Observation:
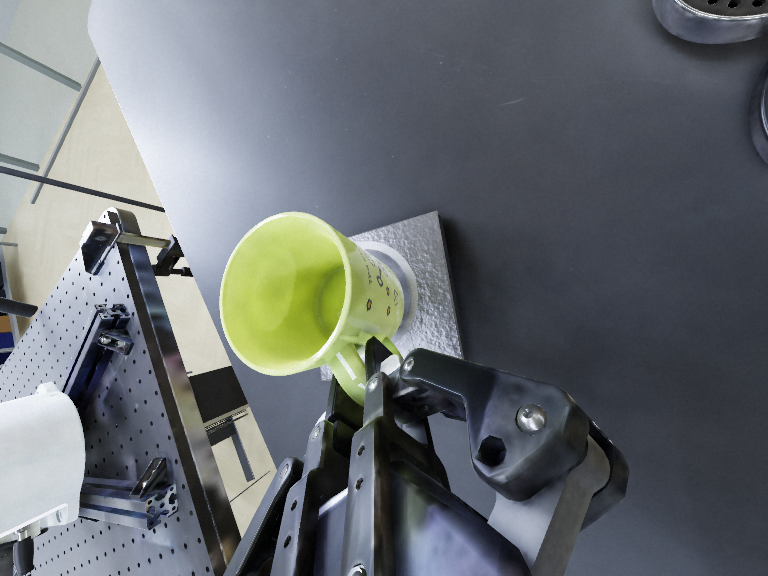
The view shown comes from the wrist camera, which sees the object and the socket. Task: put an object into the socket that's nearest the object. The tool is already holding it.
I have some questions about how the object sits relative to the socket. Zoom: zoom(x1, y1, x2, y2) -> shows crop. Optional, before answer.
zoom(220, 180, 460, 420)
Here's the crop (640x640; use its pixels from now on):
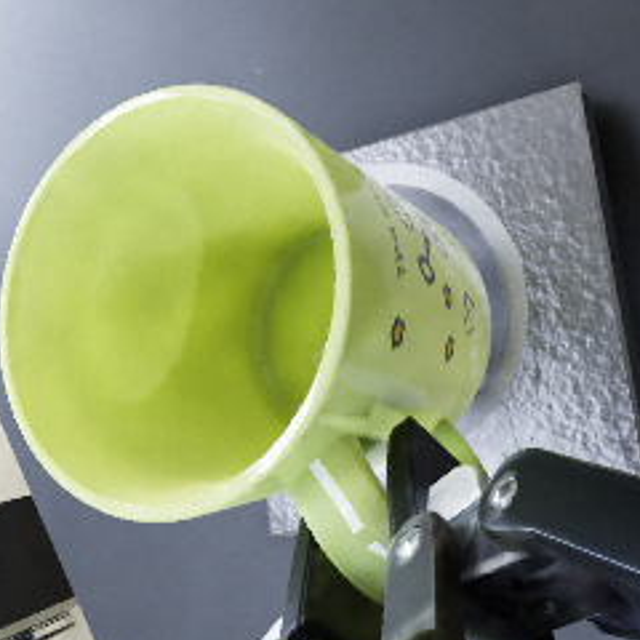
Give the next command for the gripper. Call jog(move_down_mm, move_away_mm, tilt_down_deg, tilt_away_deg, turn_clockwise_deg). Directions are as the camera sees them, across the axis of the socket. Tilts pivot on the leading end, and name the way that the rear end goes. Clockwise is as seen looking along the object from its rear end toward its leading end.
jog(-7.2, -2.1, 6, 3, 0)
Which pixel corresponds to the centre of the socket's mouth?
[385, 310]
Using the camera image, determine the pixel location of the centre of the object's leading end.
[369, 332]
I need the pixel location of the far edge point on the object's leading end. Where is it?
[260, 334]
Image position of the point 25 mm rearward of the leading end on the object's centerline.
[331, 325]
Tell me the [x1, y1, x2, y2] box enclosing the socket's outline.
[280, 184, 506, 436]
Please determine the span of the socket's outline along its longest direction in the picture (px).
253
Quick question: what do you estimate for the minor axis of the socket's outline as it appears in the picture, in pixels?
225
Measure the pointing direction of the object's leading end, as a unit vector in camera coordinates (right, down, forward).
[0.35, 0.14, 0.93]
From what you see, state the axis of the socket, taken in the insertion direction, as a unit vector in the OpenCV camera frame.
[0.39, 0.03, 0.92]
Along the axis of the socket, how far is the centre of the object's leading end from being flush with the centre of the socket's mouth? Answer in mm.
7.6 mm
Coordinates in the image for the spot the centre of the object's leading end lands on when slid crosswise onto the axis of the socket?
[374, 310]
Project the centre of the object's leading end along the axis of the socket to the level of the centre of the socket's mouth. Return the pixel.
[380, 331]
